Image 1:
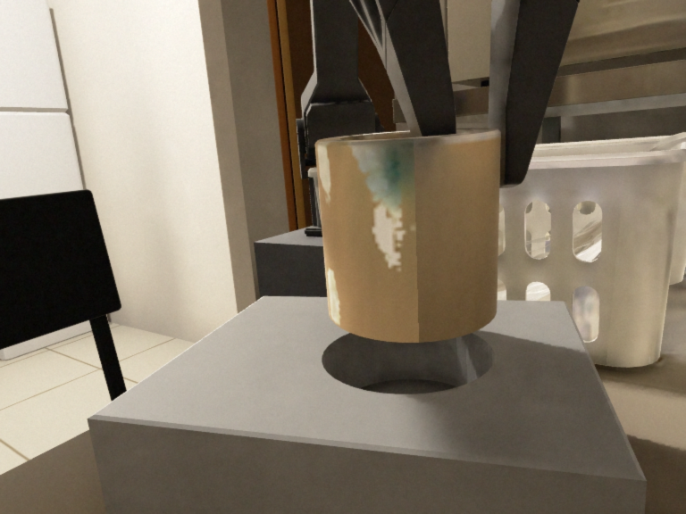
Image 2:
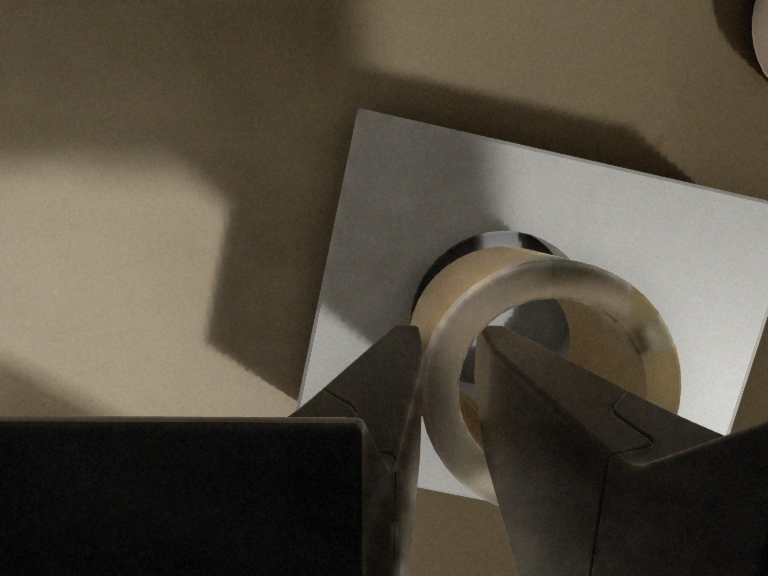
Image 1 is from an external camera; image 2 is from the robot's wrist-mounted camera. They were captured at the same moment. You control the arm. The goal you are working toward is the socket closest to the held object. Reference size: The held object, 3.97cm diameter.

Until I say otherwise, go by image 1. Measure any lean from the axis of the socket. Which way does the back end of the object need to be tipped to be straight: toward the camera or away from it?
The back end needs to be tipped away from the camera.

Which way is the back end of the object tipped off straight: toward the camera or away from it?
The back end is tipped toward the camera.

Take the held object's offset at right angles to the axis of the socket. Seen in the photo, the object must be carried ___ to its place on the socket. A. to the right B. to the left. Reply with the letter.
B

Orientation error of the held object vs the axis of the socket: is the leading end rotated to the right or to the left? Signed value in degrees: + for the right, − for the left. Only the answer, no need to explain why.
-1

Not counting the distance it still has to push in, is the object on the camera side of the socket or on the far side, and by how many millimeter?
On the far side, 1.6 mm.

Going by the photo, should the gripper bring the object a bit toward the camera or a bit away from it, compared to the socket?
A bit toward the camera, 1.6 mm.

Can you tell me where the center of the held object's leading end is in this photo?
(410, 305)

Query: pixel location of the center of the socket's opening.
(406, 352)

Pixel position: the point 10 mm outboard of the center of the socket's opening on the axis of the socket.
(404, 313)

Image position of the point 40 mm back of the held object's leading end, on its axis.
(405, 135)

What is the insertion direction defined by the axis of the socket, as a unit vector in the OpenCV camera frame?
[0.07, 0.97, 0.22]

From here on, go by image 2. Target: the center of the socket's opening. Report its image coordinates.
(501, 321)

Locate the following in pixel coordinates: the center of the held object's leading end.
(503, 341)

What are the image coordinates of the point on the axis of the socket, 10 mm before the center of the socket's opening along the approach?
(510, 332)

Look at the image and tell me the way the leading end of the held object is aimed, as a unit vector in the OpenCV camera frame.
[-0.01, -0.11, 0.99]

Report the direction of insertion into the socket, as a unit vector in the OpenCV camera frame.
[-0.02, -0.17, 0.98]

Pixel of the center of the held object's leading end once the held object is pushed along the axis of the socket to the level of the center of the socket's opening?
(493, 328)

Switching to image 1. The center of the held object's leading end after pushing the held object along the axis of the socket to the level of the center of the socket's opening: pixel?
(412, 349)
